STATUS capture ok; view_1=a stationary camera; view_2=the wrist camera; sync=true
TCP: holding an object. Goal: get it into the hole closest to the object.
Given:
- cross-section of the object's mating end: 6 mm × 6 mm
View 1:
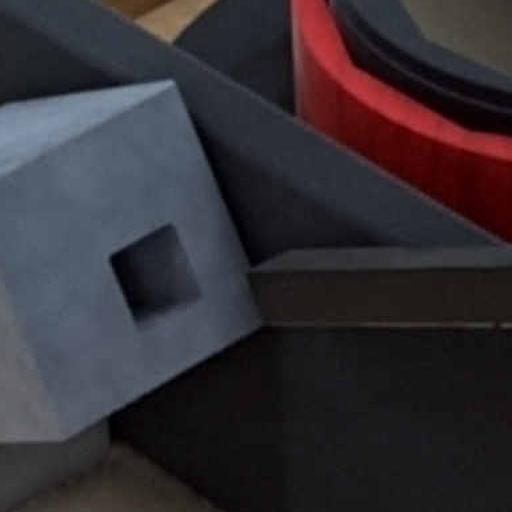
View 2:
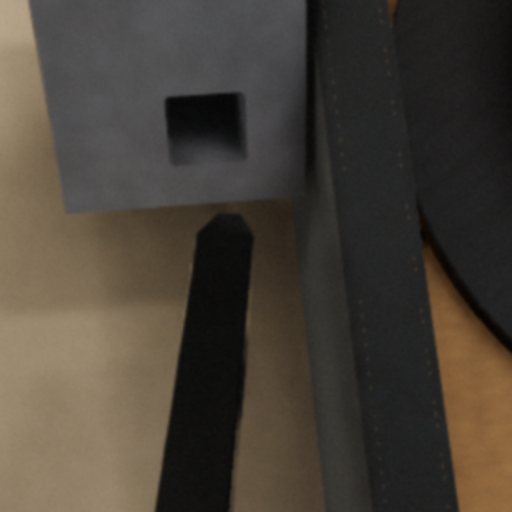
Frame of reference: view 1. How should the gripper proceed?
Swing the object's rear end 9° to the far side, pivoting on its leading end. Move the object 1.8 mm toward the top of the picture and 2.0 mm to the near side. Then slide it straight in.
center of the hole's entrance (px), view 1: x=156, y=278
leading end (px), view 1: x=253, y=287
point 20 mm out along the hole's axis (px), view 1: x=261, y=269
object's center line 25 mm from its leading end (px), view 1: x=362, y=286
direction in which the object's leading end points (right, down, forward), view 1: [-0.39, 0.05, 0.92]
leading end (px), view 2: x=229, y=223
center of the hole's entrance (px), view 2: x=206, y=129
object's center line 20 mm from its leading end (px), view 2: x=215, y=341
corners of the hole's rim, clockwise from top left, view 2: x=163, y=97, x=244, y=91, x=247, y=160, x=170, y=166
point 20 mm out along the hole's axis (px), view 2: x=220, y=232
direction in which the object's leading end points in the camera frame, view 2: [0.02, -0.68, 0.73]
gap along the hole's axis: 15.3 mm
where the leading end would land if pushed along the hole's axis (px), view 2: x=218, y=147
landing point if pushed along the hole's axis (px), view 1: x=173, y=293
